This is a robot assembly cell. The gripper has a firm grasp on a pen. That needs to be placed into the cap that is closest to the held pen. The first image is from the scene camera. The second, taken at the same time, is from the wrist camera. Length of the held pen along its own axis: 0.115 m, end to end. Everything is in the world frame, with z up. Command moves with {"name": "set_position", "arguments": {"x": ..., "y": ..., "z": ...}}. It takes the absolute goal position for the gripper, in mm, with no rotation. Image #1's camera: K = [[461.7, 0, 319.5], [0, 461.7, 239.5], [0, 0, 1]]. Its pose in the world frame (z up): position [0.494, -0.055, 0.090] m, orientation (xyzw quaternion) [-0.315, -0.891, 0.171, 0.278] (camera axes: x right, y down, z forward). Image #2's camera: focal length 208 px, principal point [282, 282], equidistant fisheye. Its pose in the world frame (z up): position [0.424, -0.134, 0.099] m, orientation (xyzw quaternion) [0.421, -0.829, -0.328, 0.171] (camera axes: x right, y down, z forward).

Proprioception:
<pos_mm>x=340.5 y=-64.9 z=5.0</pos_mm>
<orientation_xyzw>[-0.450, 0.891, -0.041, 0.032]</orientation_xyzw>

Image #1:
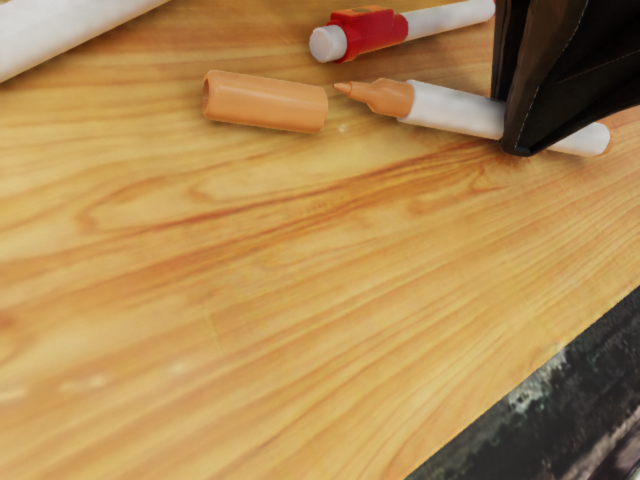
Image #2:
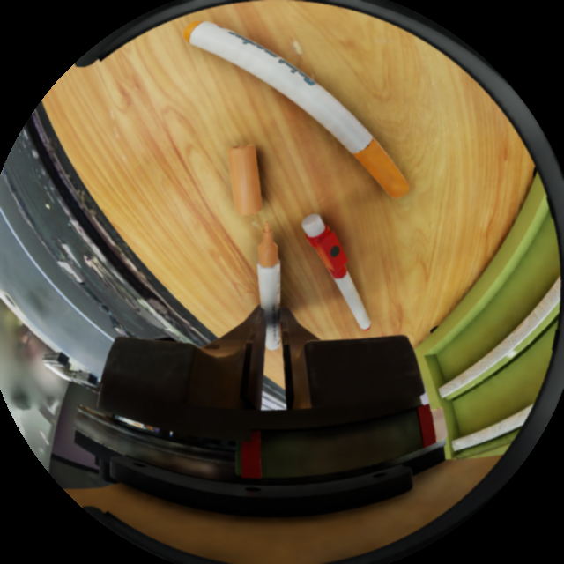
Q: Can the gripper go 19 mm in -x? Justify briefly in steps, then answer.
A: Now at x=340.5 y=-64.9 z=5.0
Move by x=-19.0 y=0.0 z=0.0
x: 340.5 - 19.0 = 321.5
y: -64.9 + 0.0 = -64.9
z: 5.0 + 0.0 = 5.0
Final answer: {"name": "set_position", "arguments": {"x": 321.5, "y": -64.9, "z": 5.0}}
